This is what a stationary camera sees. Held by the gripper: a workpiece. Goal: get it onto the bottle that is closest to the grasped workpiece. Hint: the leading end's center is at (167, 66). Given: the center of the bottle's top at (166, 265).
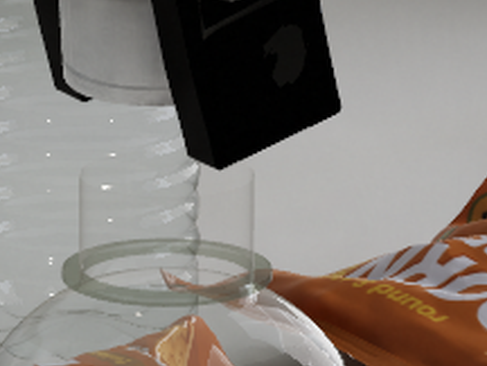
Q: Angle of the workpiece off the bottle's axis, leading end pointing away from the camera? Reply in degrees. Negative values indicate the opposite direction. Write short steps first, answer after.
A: If it were straight, the workpiece would be seen about 76° from end-on
It's seen about 69° from end-on
Its tail end leans 76 - 69 = 7° closer to the camera, so its leading end points farther from the camera
So: 7
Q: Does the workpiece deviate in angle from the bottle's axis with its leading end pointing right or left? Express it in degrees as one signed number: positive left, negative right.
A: -4
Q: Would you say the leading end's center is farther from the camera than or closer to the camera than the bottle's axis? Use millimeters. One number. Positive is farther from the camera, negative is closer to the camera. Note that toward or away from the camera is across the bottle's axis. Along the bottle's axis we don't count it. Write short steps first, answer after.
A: Leading end at (167, 66), bottle at (166, 265)
Gap along the axis ≈ 30.8 mm
Pushed straight on, it lands at (166, 282)
Its miss has a component of 17.3 px closer to the camera
Scale that way ≈ 2.06 px/mm
Offset = 17.3 / 2.06 = 8.4 mm
So: -8.4
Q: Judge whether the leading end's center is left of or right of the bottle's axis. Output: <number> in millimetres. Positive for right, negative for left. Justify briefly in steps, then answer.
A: Leading end at (167, 66), bottle at (166, 265)
Gap along the axis ≈ 30.8 mm
Pushed straight on, it lands at (166, 282)
Its miss has a component of 0.3 px left
Scale that way ≈ 7.16 px/mm
Offset = 0.3 / 7.16 = 0.0 mm
So: 0.0
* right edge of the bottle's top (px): (273, 265)
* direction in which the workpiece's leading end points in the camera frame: [0.07, 0.91, 0.41]
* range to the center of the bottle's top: 64.5 cm
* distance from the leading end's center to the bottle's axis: 8.4 mm
